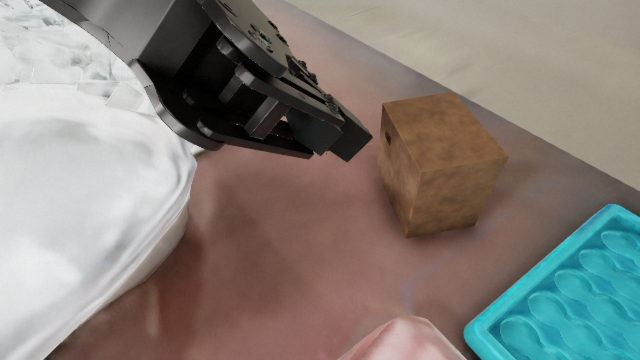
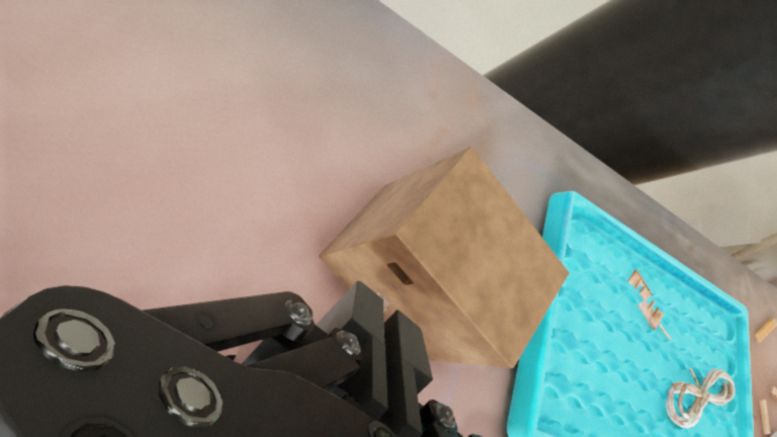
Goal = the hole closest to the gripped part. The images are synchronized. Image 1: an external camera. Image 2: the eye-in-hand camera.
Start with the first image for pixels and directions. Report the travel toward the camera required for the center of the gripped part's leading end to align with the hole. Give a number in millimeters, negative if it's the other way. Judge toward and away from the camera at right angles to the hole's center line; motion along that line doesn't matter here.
0

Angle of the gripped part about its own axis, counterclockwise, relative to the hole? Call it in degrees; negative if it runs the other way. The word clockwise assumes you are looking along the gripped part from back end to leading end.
-2

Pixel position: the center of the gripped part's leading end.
(371, 140)

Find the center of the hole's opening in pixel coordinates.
(387, 137)

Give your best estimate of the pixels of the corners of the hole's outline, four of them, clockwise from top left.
(385, 128), (390, 138), (390, 146), (385, 136)

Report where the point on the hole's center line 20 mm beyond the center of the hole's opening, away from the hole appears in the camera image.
(343, 144)

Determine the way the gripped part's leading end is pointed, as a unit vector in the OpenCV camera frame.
[0.97, -0.20, 0.15]

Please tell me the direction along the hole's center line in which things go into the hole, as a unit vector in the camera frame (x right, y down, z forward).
[0.98, -0.17, 0.06]

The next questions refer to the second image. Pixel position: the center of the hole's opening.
(400, 273)

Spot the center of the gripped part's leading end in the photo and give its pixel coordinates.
(383, 297)

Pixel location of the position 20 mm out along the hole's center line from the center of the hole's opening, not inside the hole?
(348, 337)

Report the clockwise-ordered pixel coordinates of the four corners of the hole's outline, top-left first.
(385, 264), (395, 262), (414, 283), (404, 285)

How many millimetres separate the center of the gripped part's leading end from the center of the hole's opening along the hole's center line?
8 mm

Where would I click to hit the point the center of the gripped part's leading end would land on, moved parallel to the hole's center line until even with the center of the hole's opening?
(401, 275)

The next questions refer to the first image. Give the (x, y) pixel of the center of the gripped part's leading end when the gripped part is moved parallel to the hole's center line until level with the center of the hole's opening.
(388, 137)
